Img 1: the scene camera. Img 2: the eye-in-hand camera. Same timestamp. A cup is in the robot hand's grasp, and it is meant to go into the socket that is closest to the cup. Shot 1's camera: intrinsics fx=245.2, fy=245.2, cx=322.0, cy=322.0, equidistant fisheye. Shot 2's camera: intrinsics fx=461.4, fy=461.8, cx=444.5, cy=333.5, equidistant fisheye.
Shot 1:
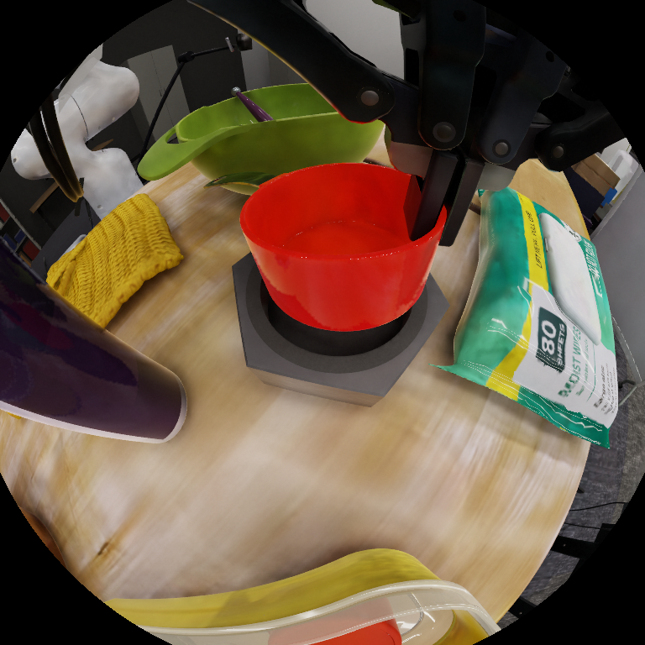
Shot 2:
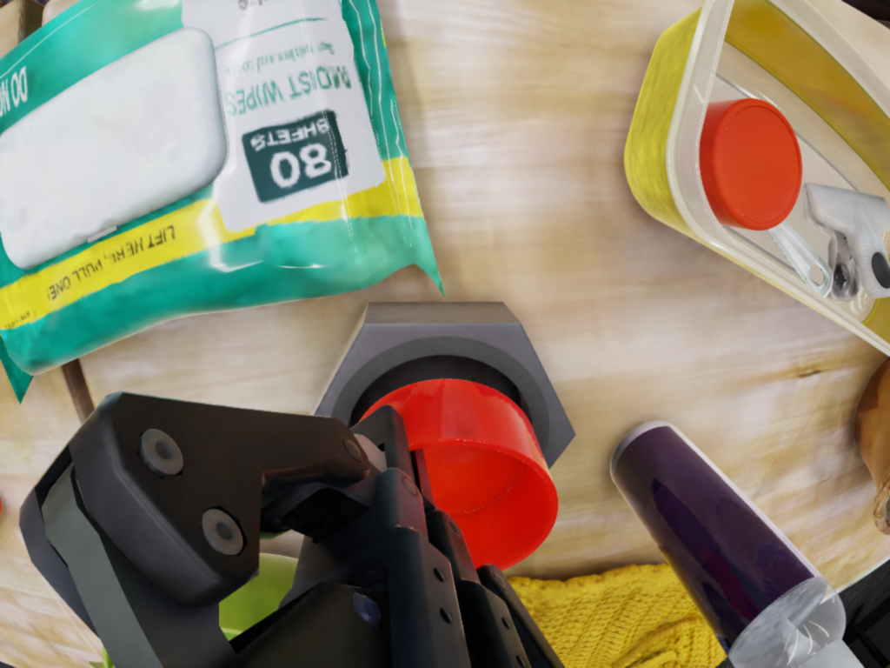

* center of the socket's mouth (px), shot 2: (441, 442)
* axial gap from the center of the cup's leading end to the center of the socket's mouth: 14.3 mm
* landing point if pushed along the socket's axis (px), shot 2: (439, 435)
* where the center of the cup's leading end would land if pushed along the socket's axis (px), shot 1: (343, 284)
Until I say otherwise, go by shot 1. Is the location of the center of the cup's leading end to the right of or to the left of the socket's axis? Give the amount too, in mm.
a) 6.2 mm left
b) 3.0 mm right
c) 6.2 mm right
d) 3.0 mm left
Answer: b
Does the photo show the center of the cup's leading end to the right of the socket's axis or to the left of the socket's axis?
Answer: right
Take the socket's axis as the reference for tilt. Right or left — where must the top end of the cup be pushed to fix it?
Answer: It must be pushed to the right.
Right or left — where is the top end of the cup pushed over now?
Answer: It is pushed over to the left.
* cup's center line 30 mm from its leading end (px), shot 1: (342, 206)
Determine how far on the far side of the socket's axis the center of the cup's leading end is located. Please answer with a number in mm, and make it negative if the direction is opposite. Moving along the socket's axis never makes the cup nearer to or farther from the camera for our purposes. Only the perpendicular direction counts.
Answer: -1.6
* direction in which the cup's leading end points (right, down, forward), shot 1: [0.10, 0.57, 0.82]
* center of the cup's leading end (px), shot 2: (443, 454)
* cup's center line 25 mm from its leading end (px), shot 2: (446, 501)
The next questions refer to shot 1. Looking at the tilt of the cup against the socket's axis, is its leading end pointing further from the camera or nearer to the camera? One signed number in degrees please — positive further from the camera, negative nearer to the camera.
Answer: -7
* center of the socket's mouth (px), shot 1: (337, 281)
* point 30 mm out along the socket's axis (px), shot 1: (340, 237)
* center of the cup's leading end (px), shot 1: (345, 265)
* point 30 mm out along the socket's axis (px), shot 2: (448, 485)
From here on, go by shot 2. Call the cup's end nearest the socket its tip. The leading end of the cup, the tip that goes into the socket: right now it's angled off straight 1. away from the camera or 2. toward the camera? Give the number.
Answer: 2
